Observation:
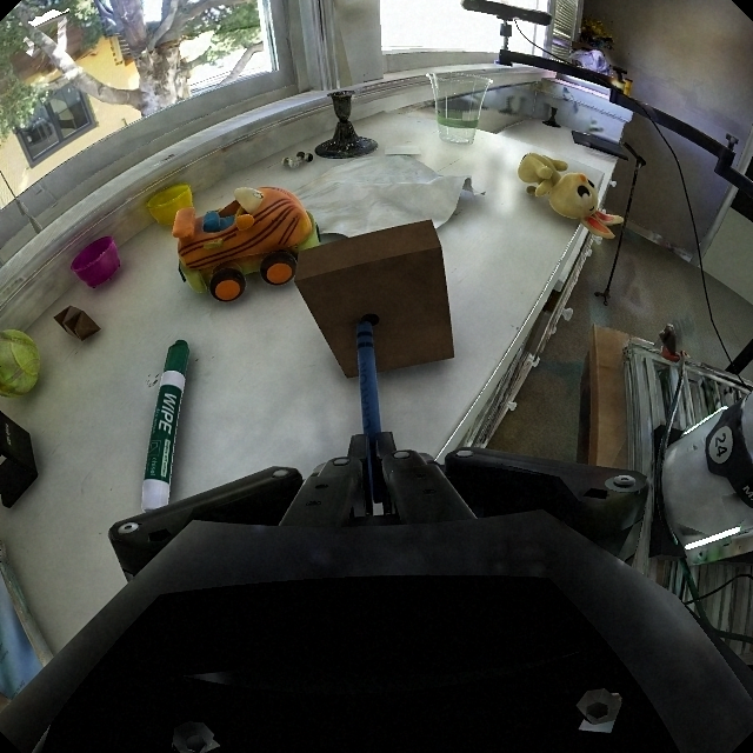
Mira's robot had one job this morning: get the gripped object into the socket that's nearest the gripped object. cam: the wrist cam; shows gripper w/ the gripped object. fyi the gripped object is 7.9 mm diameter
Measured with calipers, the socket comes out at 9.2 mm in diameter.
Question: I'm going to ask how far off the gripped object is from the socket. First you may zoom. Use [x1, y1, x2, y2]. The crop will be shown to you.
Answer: [310, 280, 430, 400]
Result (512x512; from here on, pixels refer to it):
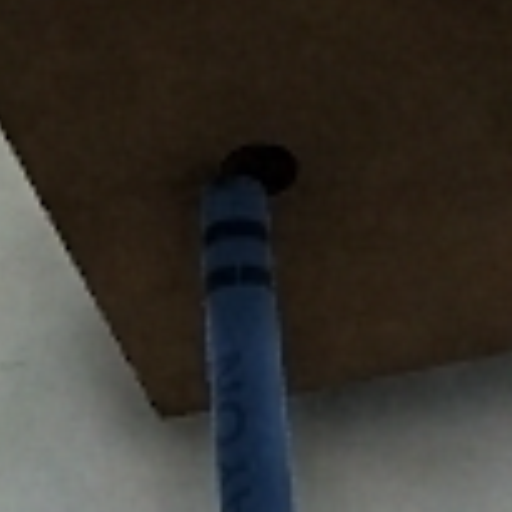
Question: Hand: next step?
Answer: Tilt the gripped object's back end 12.3 degrees toward the camera, pivoting on its leading end. Shift the gripped object 3 mm right. Then push it straight in.
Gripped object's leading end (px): [231, 189]
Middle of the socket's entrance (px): [259, 170]
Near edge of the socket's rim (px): [257, 143]
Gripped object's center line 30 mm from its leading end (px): [250, 428]
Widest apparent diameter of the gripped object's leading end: 64 px
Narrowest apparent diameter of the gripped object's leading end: 33 px
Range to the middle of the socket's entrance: 17.9 cm
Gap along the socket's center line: 2 mm
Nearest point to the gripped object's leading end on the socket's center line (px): [260, 185]
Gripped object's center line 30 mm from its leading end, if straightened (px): [245, 400]
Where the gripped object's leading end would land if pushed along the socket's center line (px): [230, 174]
